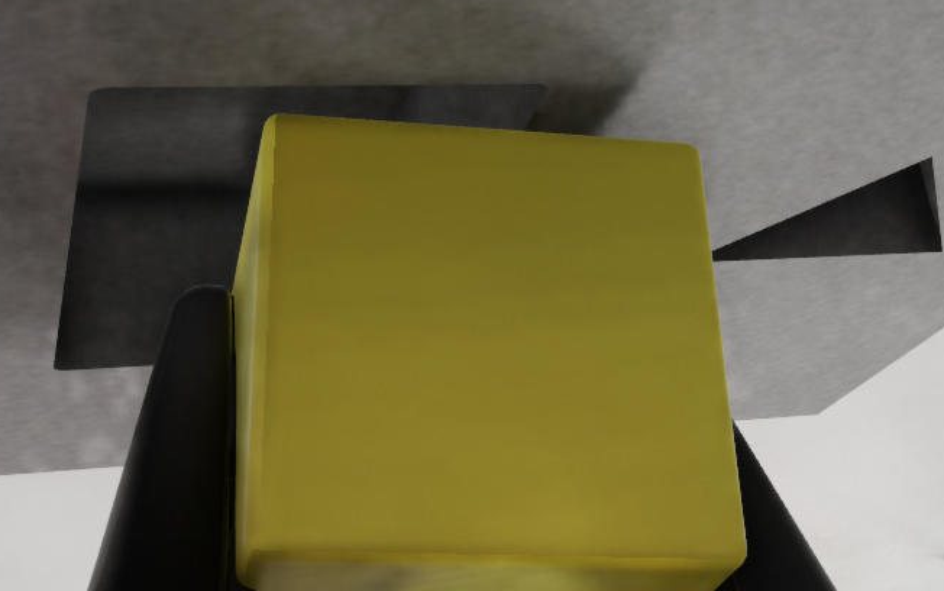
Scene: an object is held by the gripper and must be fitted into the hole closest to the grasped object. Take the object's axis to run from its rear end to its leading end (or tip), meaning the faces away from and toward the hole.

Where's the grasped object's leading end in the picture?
(417, 305)

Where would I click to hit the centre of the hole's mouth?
(266, 248)

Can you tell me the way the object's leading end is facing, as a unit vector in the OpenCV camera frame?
[-0.05, -0.82, 0.56]

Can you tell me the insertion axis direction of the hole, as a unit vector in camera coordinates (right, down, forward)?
[-0.14, -0.88, 0.45]

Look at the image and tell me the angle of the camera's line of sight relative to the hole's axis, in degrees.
70 degrees

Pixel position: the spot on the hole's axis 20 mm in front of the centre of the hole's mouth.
(286, 502)

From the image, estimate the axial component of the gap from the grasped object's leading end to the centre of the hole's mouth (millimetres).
5 mm

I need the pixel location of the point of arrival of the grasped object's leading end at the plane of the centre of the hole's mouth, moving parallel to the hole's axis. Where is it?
(409, 241)

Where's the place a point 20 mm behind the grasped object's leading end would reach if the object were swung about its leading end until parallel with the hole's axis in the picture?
(446, 562)

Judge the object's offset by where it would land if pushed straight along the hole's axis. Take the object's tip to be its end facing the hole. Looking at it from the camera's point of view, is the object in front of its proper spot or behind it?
behind

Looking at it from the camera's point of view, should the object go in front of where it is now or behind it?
front

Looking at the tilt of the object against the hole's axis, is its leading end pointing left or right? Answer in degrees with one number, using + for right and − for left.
6

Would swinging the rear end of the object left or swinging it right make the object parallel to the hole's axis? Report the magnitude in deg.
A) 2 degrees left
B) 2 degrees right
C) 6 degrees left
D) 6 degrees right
D

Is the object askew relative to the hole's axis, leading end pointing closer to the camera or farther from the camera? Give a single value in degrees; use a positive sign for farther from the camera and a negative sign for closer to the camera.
7

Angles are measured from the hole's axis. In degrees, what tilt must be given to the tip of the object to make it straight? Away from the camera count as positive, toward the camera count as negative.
-7°

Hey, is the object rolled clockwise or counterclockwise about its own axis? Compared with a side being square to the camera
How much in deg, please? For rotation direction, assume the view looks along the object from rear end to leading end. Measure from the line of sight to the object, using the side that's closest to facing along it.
Clockwise, 10 degrees

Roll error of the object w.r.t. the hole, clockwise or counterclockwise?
Counterclockwise

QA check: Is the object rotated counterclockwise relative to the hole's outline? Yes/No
Yes
